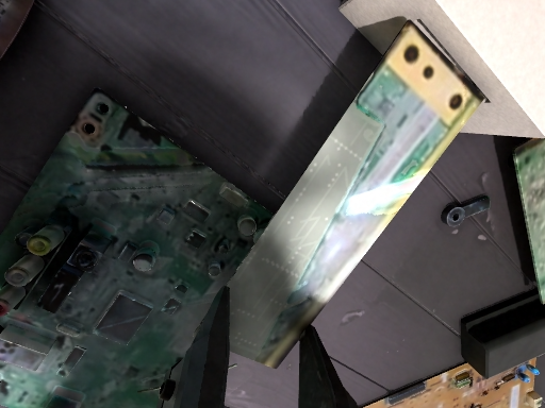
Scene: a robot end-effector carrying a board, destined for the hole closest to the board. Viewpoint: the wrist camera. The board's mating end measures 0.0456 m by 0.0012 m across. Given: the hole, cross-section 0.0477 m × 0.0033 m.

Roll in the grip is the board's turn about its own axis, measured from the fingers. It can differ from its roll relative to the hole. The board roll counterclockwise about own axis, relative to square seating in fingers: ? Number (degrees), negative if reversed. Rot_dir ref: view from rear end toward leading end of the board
1
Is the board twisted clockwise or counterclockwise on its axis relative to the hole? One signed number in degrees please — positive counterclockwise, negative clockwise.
2
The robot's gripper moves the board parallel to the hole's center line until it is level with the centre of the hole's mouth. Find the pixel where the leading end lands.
[452, 55]
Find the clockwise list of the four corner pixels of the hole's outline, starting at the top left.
[413, 21], [419, 18], [491, 102], [484, 102]
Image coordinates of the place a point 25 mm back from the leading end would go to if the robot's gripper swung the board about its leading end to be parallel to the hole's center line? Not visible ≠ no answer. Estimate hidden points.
[408, 116]
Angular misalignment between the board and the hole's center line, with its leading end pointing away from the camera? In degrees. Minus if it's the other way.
-4
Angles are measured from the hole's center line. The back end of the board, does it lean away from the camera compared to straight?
Yes
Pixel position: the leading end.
[449, 60]
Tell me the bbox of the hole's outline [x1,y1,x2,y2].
[413, 18, 491, 102]
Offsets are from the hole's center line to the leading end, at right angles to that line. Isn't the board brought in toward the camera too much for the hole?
Yes
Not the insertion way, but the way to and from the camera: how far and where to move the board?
4.1 mm farther from the camera
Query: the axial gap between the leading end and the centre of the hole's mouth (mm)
1.9 mm
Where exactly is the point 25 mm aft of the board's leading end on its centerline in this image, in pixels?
[407, 117]
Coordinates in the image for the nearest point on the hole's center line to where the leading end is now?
[451, 68]
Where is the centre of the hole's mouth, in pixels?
[454, 64]
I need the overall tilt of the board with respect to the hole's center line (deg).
4°
